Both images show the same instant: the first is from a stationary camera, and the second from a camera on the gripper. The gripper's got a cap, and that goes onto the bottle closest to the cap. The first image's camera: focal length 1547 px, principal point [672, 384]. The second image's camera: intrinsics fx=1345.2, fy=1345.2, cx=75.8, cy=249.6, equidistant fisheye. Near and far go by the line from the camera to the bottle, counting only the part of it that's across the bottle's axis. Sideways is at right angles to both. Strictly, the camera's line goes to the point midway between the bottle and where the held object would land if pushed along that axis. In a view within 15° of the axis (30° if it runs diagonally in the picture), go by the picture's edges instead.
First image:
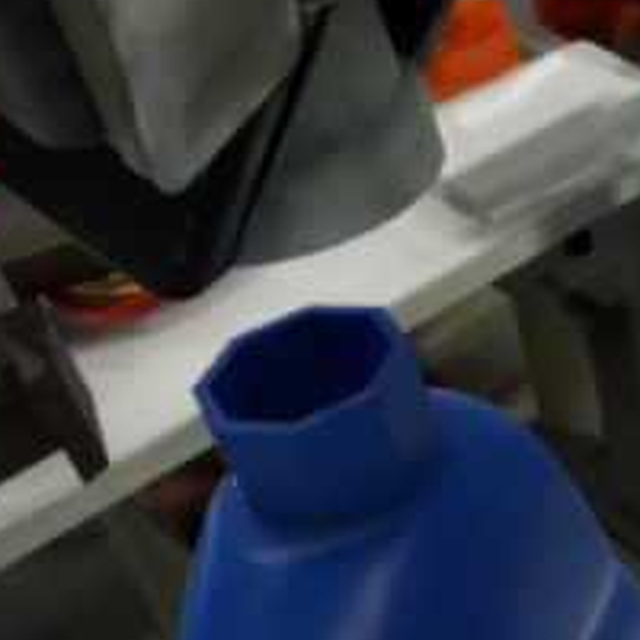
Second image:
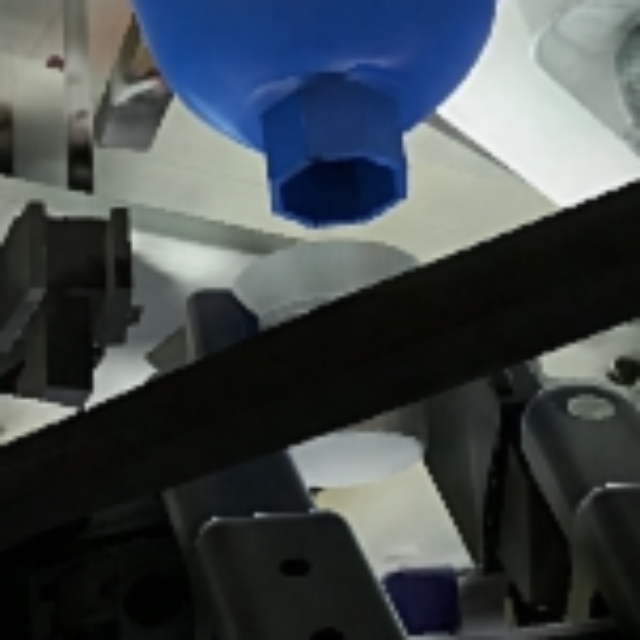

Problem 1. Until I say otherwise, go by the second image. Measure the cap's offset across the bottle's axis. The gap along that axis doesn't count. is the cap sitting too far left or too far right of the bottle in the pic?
too far left

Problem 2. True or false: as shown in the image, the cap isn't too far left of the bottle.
False

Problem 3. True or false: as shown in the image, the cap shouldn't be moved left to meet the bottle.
True

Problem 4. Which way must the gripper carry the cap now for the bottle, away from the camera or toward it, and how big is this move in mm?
Away from the camera, 4 mm.

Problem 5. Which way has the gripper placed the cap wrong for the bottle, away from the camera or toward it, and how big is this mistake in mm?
Toward the camera, 4 mm.
